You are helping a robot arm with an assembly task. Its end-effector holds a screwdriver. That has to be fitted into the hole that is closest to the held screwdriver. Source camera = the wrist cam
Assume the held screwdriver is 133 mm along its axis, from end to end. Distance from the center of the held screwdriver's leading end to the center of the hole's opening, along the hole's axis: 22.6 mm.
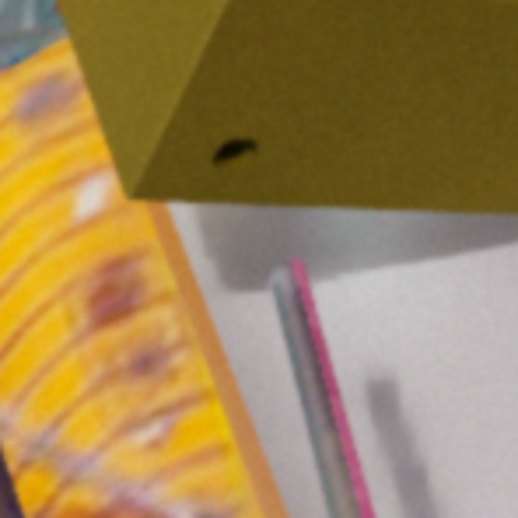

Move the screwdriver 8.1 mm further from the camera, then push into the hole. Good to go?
Not yet. Tilt the screwdriver's tail end 3° to the right and 16° further from the camera, pivoting on its leading end. Then make that move, and slide it straight in.
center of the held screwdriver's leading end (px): (286, 273)
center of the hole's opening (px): (236, 153)
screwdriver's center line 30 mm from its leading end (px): (351, 484)
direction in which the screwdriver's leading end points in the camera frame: [-0.09, -0.47, 0.88]
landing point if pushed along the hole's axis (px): (219, 110)
